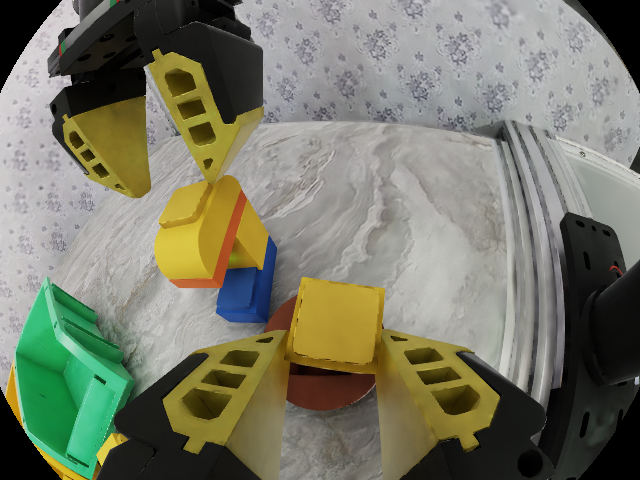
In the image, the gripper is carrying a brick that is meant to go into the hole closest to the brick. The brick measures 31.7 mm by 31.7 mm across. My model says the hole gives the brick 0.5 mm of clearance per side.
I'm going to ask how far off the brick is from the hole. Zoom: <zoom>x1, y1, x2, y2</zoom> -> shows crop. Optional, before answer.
<zoom>240, 260, 420, 440</zoom>
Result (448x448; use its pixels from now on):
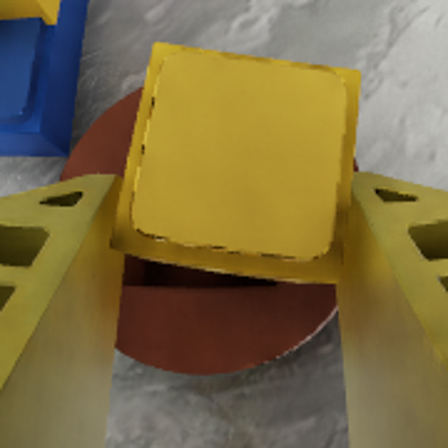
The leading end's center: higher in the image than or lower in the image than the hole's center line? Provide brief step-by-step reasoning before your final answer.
Leading end at x=236, y=196, hole at x=200, y=213
Gap along the axis ≈ 8.7 mm
Pushed straight in, it lands at x=242, y=205
Its miss has a component of 6.1 px toward the top of the picture
Scale that way ≈ 4.45 px/mm
Offset = 6.1 / 4.45 = 1.4 mm
Final answer: higher
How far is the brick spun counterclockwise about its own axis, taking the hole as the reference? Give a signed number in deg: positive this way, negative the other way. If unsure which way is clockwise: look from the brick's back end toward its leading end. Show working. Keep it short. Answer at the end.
Across its leading end, its midline runs from x=158, y=183 to x=314, y=206
Matched to the hole, that would run from x=157, y=195 to x=315, y=193
So it's rolled about 10° clockwise
Final answer: -10
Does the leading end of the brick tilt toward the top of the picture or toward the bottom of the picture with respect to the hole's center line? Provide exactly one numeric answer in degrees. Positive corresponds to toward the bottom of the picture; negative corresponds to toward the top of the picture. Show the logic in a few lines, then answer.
Leading end at x=236, y=196
30 mm back along its center line: x=240, y=169
If it were straight, that would be at x=205, y=151
The difference has a component of 19.1 px toward the bottom of the picture
At about 6.1 px/mm, that's 19.1 / 6.1 = 3.1 mm
Its back end leans asin(3.1 / 30) = 6° that way, so its leading end points toward the top of the picture
Final answer: -6
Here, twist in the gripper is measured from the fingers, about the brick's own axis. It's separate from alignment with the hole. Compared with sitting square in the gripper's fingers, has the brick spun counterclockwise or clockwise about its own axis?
clockwise
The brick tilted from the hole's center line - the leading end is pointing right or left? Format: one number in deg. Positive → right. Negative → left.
-10
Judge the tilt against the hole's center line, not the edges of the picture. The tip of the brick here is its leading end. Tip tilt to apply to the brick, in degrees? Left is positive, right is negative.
-10°
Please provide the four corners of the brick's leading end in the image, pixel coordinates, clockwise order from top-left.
x=173, y=110, x=323, y=131, x=304, y=283, x=143, y=258
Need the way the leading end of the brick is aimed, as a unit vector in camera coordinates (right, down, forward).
[0.04, 0.52, 0.85]
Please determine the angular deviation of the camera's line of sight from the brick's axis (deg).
8°
